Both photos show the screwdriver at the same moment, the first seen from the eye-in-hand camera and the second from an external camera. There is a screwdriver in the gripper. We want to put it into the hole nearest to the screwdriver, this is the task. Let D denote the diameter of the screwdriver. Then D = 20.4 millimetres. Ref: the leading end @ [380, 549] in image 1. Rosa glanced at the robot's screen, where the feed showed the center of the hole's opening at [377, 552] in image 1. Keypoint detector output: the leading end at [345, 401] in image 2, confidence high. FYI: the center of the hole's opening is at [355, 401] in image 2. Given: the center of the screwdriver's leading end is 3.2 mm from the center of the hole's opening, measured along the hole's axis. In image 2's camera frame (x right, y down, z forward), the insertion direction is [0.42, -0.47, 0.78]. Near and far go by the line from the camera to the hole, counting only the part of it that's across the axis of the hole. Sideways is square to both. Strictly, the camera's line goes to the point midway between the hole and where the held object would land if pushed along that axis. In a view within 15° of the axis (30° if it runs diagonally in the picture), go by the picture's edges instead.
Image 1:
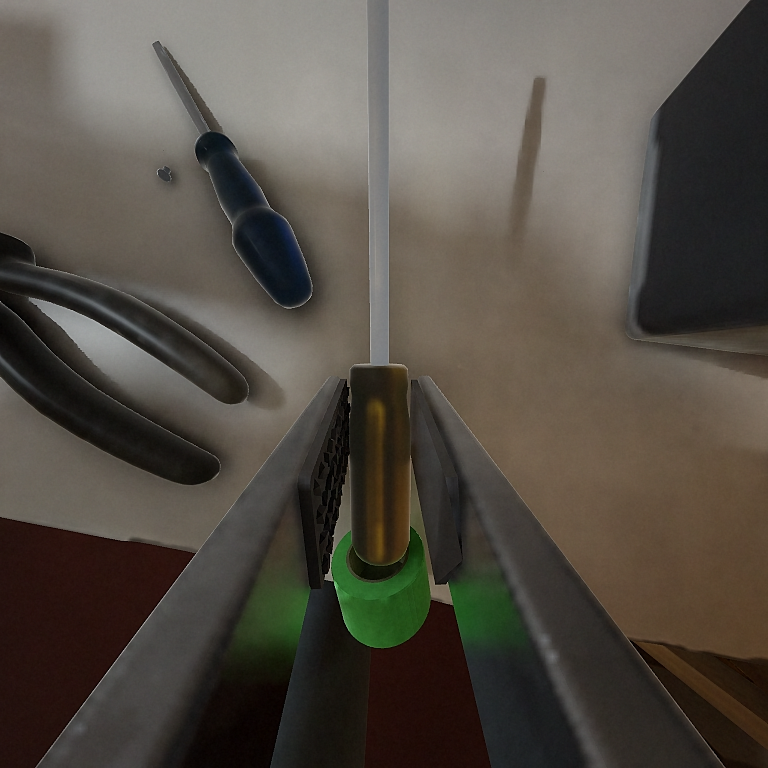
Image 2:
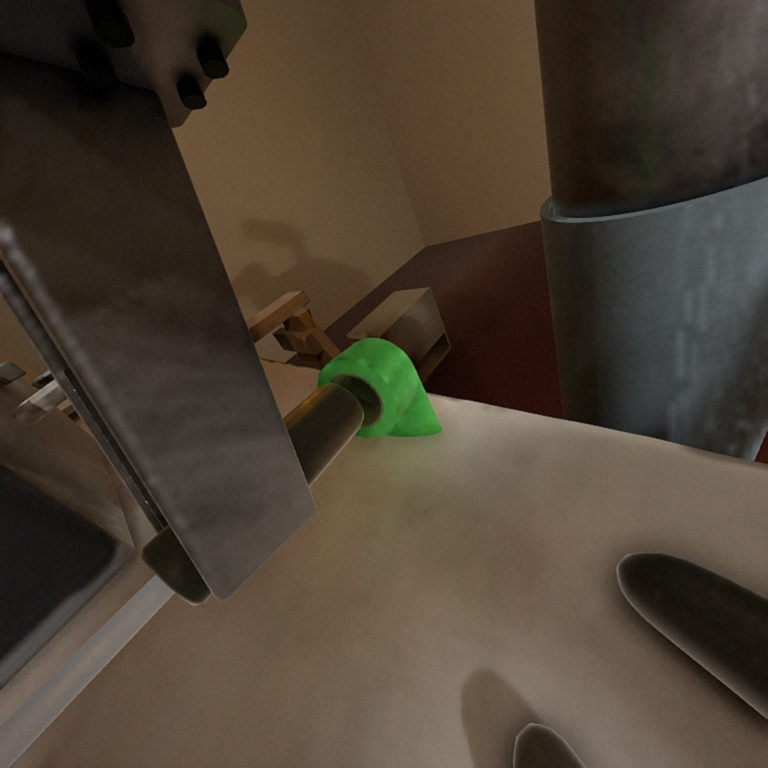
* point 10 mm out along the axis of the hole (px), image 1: [372, 529]
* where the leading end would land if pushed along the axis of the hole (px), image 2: [349, 396]
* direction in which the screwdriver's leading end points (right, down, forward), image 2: [0.51, -0.57, 0.65]
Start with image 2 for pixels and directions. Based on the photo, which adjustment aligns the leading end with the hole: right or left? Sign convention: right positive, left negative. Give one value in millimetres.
2.6
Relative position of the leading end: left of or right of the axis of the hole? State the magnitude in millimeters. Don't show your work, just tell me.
left, 2.6 mm
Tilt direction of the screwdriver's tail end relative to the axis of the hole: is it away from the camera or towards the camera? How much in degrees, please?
away, 10 degrees
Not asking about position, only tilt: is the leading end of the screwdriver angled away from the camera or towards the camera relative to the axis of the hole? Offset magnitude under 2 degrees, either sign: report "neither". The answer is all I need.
towards
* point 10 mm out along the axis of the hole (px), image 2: [340, 416]
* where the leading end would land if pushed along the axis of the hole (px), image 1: [382, 556]
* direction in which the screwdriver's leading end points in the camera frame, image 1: [0.01, 0.99, 0.16]
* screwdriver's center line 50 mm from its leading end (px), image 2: [226, 521]
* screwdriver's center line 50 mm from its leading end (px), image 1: [379, 411]
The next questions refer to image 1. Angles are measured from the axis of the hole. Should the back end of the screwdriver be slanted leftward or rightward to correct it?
It should be slanted leftward.
